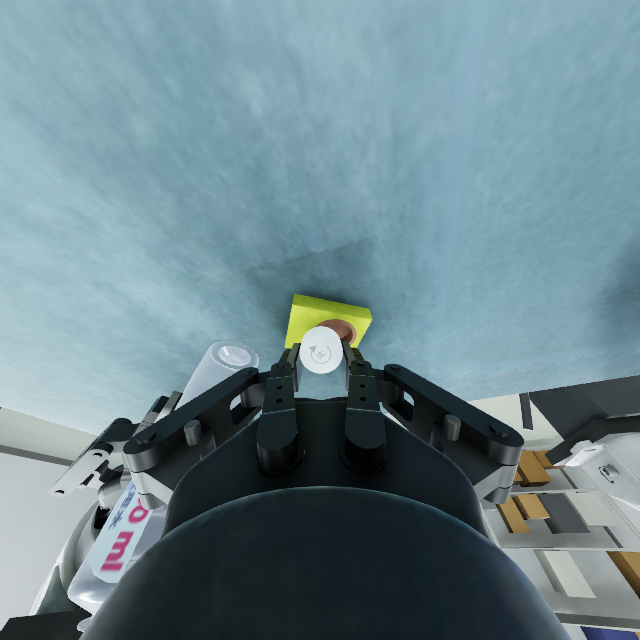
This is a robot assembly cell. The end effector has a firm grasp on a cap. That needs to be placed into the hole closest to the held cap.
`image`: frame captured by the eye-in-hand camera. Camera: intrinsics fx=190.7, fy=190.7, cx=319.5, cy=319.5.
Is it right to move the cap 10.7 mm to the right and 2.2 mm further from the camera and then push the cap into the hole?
No. Swing the cap's back end 28° further from the camera, pivoting on its leading end. Then make that move, and push it straight in.
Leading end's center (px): (321, 345)
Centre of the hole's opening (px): (333, 336)
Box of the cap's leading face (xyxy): [301, 326, 340, 363]
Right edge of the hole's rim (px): (353, 335)
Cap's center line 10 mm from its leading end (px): (321, 349)
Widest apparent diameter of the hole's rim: 38 px
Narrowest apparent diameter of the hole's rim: 27 px
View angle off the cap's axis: 20°
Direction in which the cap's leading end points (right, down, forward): [0.01, -0.22, 0.97]
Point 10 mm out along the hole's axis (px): (334, 345)
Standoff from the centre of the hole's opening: 11.6 mm
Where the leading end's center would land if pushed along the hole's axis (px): (321, 334)
